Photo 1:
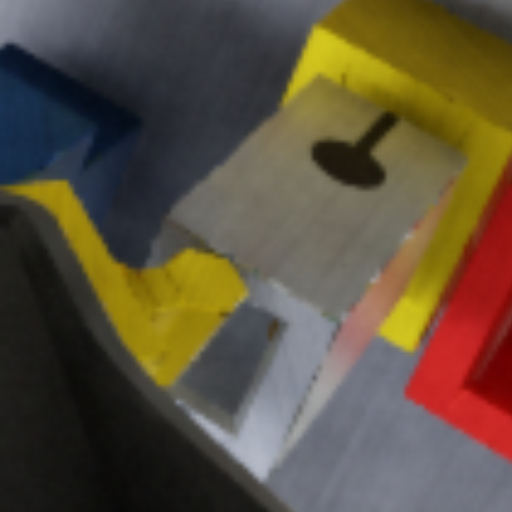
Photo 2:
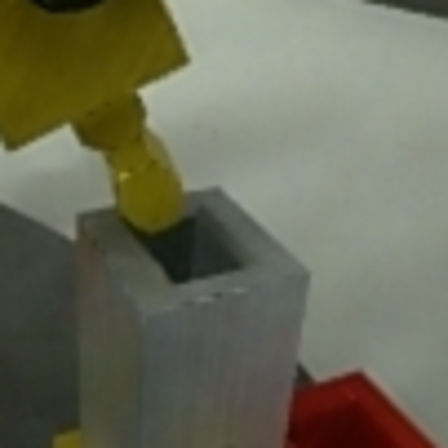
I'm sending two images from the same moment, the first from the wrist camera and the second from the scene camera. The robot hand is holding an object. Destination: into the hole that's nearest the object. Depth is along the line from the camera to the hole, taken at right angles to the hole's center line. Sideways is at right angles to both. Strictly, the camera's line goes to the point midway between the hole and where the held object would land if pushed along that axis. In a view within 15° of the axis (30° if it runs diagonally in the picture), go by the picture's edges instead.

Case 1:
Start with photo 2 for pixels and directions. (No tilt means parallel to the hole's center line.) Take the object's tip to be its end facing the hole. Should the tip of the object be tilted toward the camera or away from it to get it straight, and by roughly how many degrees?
Toward the camera, 8°
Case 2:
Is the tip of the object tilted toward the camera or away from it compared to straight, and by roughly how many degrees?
Away from the camera, 8°
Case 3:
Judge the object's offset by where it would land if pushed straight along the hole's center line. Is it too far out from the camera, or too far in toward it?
Too far out from the camera, 4.4 mm.
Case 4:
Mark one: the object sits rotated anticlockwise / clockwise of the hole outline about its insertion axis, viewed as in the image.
clockwise
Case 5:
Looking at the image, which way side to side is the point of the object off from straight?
Right
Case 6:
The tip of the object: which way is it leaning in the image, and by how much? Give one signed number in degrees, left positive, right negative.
-25°
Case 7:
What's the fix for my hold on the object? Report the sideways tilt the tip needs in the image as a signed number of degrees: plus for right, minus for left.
-25°
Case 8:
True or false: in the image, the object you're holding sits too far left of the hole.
True
